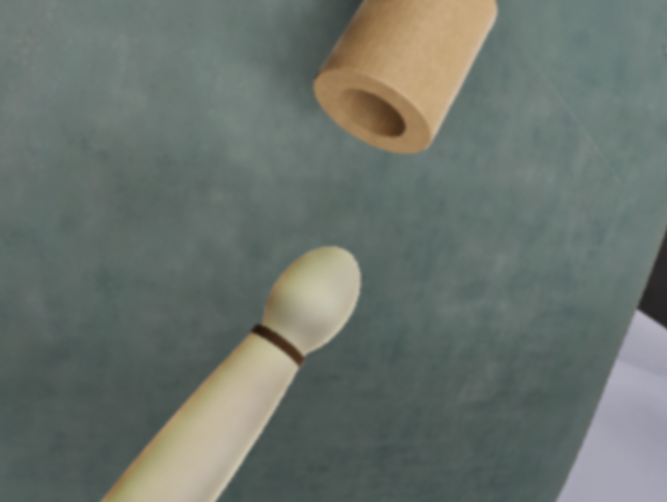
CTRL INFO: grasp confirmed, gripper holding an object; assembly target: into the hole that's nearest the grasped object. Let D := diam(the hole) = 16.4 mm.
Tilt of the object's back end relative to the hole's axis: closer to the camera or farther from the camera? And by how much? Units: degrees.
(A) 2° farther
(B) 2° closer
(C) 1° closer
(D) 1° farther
A
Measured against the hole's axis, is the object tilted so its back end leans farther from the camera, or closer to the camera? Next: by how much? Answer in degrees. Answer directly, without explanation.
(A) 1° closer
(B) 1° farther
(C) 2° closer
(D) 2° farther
D
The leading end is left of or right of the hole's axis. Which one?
Right
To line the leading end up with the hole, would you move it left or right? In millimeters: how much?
9.6 mm left
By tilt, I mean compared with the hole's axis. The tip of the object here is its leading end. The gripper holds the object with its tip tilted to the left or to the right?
The tip is tilted to the right.
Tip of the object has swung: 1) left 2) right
2
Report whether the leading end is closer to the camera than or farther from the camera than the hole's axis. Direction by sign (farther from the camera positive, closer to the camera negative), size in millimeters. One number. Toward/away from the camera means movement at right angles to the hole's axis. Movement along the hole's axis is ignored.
-9.8
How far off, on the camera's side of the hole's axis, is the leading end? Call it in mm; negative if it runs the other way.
+9.8
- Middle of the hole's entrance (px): [371, 113]
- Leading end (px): [347, 252]
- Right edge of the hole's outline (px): [404, 132]
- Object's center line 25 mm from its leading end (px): [269, 357]
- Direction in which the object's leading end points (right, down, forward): [0.58, -0.73, 0.36]
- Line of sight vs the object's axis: 73°
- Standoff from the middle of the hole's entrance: 33.5 mm
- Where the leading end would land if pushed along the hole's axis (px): [421, 116]
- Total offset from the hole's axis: 13.7 mm
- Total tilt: 7°
